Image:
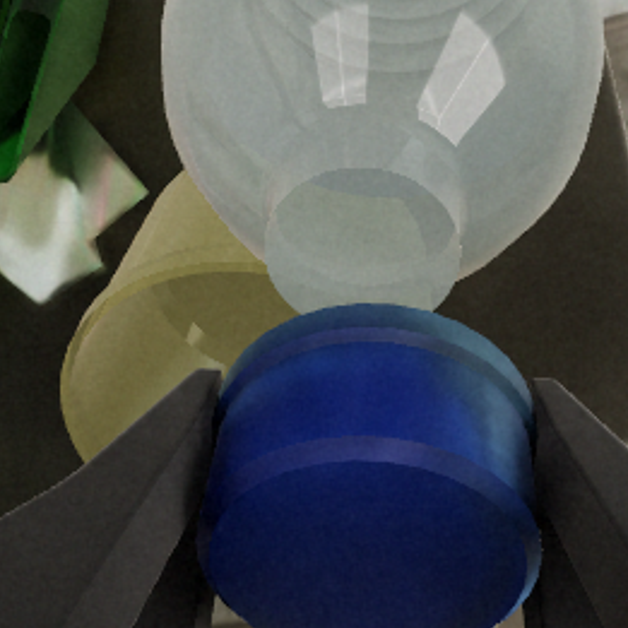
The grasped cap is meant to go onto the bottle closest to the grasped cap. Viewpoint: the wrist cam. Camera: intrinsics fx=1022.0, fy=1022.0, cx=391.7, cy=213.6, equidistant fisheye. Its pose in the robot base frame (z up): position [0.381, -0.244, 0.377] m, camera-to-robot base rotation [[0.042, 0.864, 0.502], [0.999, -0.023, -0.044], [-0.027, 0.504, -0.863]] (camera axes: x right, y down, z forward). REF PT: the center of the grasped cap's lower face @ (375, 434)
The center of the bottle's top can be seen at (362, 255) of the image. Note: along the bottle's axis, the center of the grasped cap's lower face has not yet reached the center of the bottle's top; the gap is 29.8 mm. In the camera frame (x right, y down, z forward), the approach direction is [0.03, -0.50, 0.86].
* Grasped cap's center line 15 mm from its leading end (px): (369, 535)
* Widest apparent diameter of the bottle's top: 199 px
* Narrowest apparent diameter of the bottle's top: 165 px
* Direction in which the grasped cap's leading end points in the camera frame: [0.02, -0.50, 0.87]
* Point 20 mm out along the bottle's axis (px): (353, 348)
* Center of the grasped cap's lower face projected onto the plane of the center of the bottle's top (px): (384, 283)
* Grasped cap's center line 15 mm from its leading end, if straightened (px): (369, 536)
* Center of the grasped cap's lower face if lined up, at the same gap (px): (347, 404)
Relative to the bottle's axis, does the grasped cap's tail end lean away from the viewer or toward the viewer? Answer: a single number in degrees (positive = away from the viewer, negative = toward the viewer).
0
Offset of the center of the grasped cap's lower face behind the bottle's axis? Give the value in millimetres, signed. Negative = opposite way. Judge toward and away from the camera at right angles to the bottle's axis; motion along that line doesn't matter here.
4
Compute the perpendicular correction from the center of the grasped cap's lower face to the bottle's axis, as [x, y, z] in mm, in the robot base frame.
[-4.5, -2.7, 0.0]
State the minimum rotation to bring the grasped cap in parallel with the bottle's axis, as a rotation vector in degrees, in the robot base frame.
[0, 0, 0]
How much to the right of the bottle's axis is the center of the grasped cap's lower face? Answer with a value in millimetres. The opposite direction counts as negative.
3
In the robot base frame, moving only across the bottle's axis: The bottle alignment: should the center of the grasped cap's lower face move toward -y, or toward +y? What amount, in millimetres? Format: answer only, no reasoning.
3 mm -y
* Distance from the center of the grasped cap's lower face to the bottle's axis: 5 mm
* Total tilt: 0 deg
